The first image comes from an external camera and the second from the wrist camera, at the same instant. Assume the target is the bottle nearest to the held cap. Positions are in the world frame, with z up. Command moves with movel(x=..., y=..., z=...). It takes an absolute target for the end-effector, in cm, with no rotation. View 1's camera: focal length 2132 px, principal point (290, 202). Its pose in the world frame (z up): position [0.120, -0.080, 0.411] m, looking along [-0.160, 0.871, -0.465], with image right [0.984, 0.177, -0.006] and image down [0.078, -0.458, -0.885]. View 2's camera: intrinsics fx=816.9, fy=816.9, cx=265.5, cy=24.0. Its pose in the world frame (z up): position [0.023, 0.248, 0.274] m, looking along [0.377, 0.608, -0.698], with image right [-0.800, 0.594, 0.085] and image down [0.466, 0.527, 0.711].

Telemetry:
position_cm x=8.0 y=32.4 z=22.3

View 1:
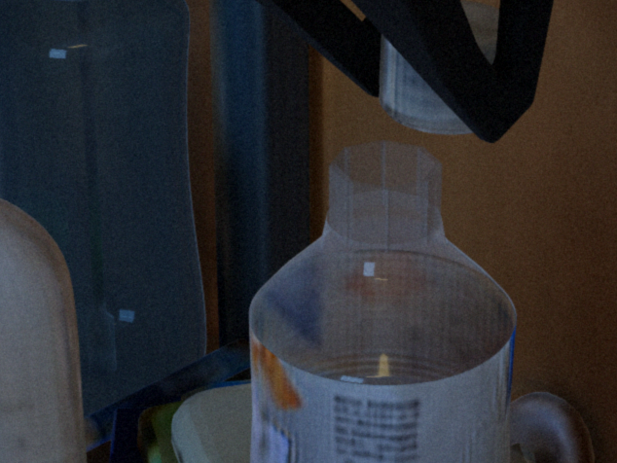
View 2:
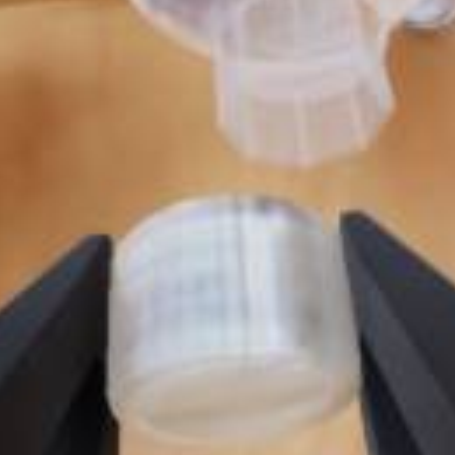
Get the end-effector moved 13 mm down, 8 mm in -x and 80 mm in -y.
movel(x=7.2, y=24.4, z=21.0)
